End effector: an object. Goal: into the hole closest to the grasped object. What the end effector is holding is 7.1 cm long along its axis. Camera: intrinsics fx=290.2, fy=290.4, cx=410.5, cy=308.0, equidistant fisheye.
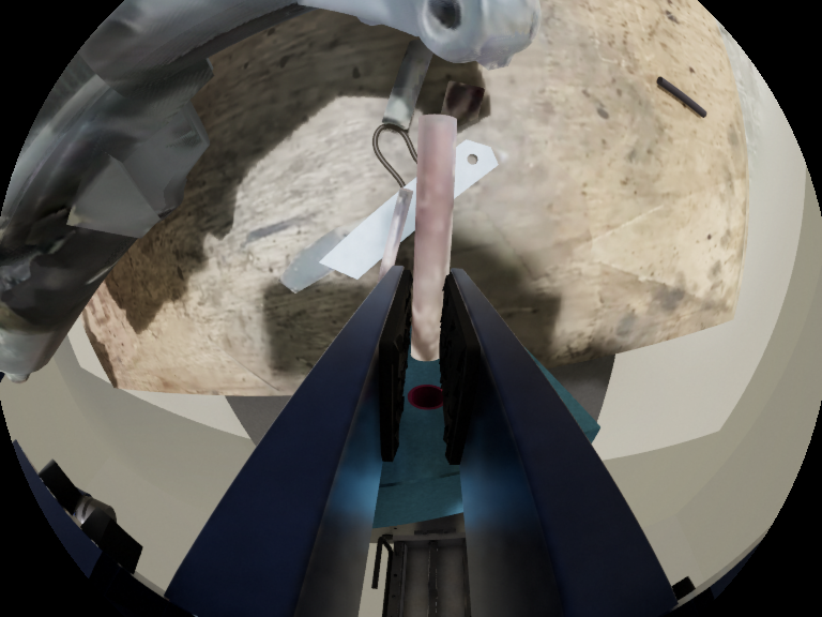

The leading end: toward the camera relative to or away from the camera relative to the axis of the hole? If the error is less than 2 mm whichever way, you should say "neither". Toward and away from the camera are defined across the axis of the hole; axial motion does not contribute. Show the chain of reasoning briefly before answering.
Leading end at (426, 353), hole at (427, 396)
Gap along the axis ≈ 13.9 mm
Pushed straight in, it lands at (424, 386)
Its miss has a component of 9.8 px away from the camera
Scale that way ≈ 1.86 px/mm
Offset = 9.8 / 1.86 = 5.3 mm
Final answer: Away
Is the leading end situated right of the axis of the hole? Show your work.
Leading end at (426, 353), hole at (427, 396)
Gap along the axis ≈ 13.9 mm
Pushed straight in, it lands at (424, 386)
Its miss has a component of 4.6 px left
Scale that way ≈ 2.91 px/mm
Offset = 4.6 / 2.91 = 1.6 mm
Final answer: No
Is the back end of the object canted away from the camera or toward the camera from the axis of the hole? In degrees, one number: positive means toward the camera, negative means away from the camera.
-1
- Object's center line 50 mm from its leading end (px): (435, 192)
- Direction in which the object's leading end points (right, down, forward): [-0.03, 0.92, 0.39]
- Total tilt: 1°
